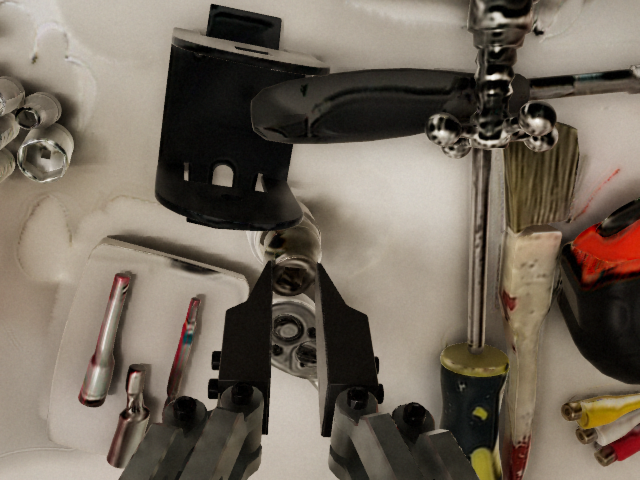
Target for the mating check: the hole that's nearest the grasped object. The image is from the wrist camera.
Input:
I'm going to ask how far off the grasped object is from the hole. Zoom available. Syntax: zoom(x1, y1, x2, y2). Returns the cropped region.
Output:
zoom(220, 130, 400, 310)
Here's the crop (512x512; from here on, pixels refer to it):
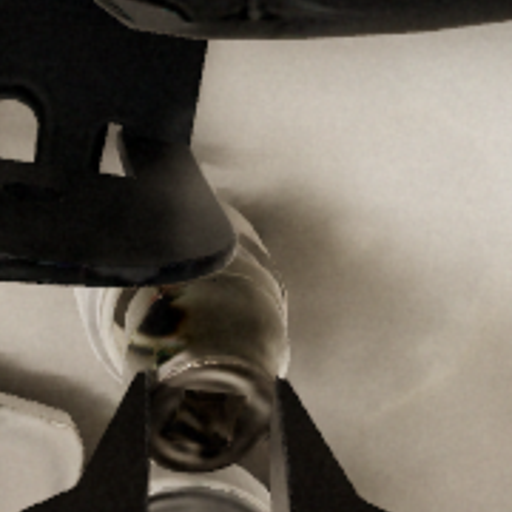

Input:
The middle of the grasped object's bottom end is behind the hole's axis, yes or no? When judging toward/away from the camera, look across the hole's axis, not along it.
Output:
no

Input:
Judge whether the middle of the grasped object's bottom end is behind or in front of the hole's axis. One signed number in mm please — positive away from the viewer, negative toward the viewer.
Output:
-6.7

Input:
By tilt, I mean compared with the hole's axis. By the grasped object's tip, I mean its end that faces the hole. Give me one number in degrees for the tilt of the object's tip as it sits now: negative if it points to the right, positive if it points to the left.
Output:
-11°

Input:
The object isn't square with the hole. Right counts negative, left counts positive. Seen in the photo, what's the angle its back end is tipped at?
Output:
11°

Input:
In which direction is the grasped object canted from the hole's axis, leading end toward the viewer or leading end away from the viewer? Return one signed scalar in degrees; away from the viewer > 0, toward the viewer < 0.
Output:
-10

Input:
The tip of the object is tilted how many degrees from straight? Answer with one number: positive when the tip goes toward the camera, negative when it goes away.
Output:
+10°
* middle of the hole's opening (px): [193, 323]
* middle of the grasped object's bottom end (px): [204, 316]
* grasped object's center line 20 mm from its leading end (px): [206, 414]
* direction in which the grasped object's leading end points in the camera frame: [-0.05, -0.56, 0.83]
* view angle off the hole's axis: 23°
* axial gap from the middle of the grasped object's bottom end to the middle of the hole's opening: 15.3 mm
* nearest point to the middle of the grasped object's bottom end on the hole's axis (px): [209, 367]
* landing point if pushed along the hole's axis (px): [188, 274]
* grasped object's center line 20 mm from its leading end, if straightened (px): [229, 379]
